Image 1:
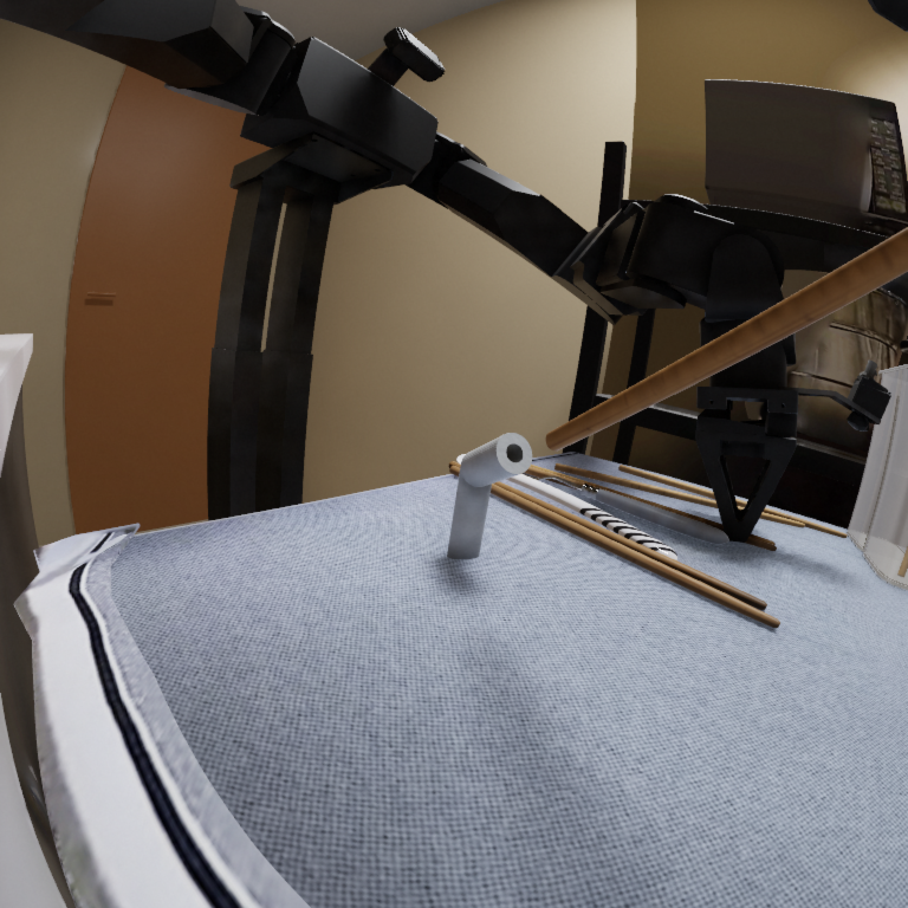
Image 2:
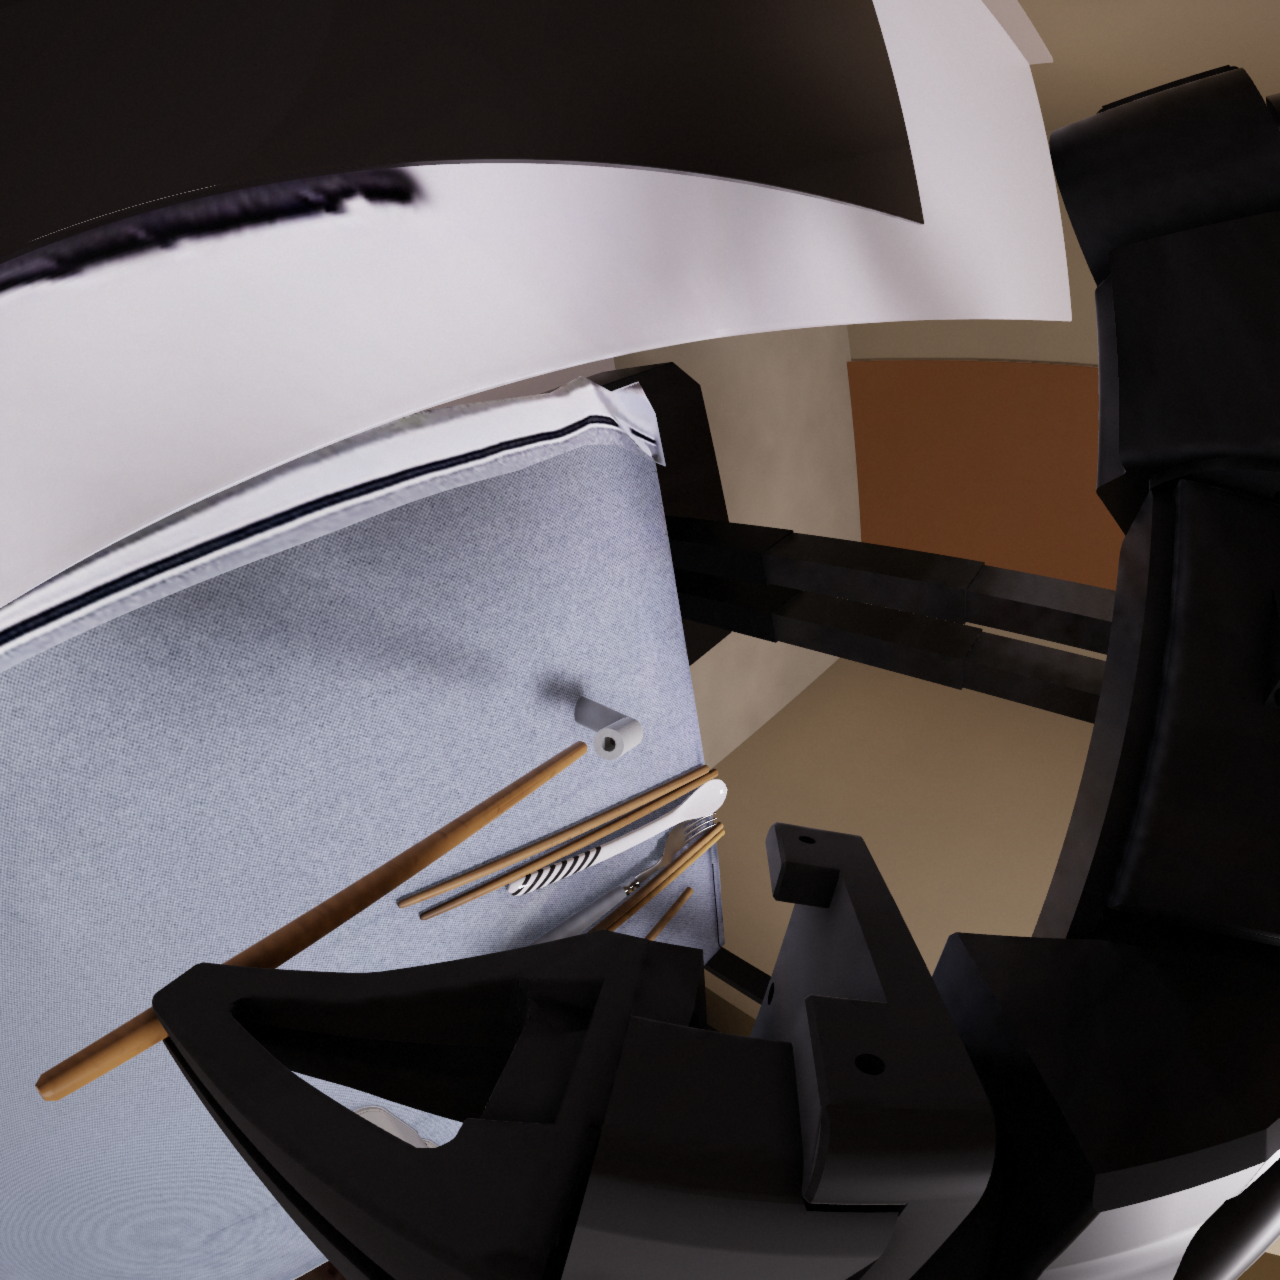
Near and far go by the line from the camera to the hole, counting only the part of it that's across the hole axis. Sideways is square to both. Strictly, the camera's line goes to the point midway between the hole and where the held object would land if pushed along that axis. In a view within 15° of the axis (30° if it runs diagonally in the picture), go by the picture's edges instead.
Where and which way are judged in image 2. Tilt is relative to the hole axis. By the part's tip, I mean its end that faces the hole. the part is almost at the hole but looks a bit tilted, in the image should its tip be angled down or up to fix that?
its tip should be angled down.
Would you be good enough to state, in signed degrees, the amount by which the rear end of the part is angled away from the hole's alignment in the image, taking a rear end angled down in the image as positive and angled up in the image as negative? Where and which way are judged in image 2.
+3°
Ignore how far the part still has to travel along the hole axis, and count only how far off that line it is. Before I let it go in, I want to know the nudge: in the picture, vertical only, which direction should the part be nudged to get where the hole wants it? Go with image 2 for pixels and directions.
Down
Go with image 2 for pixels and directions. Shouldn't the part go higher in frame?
No
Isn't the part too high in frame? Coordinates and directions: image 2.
Yes
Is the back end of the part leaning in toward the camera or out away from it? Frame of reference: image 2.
toward
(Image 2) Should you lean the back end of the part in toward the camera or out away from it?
away
